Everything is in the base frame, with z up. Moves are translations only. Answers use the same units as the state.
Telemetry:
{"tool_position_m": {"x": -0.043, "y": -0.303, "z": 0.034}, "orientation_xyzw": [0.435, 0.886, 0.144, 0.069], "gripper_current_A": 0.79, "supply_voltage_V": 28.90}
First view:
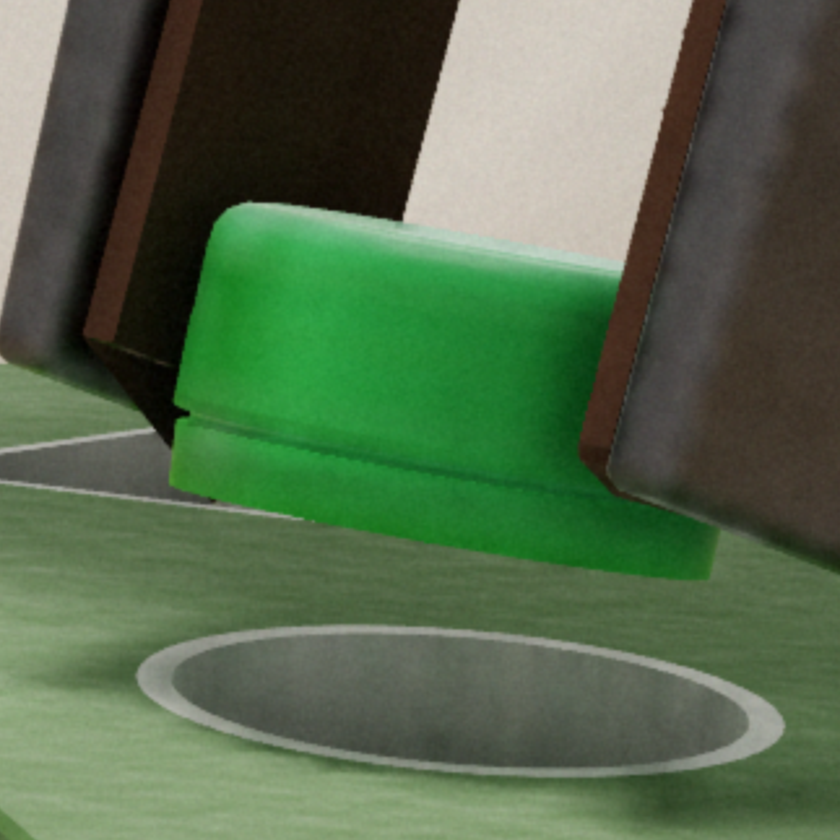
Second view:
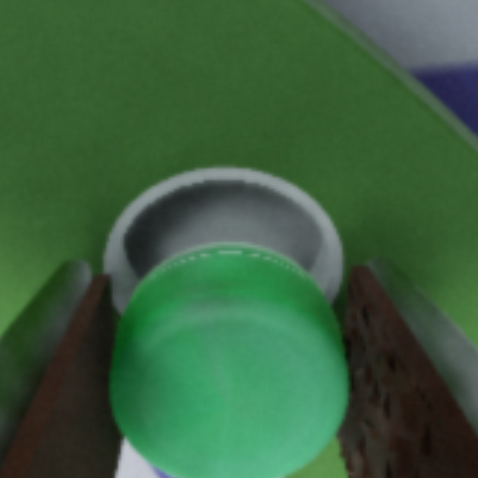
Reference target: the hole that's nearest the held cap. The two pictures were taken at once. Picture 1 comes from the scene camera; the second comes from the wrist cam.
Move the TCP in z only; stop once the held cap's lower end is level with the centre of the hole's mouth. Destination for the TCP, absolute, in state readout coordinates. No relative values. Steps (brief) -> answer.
Now at {"x": -0.043, "y": -0.303, "z": 0.034}
Move by {"x": 0.000, "y": 0.000, "z": -0.010}
x: -0.043 + 0.000 = -0.043
y: -0.303 + 0.000 = -0.303
z: 0.034 - 0.010 = 0.024
So: {"x": -0.043, "y": -0.303, "z": 0.024}

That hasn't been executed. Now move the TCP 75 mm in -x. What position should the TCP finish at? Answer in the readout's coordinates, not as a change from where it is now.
{"x": -0.118, "y": -0.303, "z": 0.034}

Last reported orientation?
[0.435, 0.886, 0.144, 0.069]
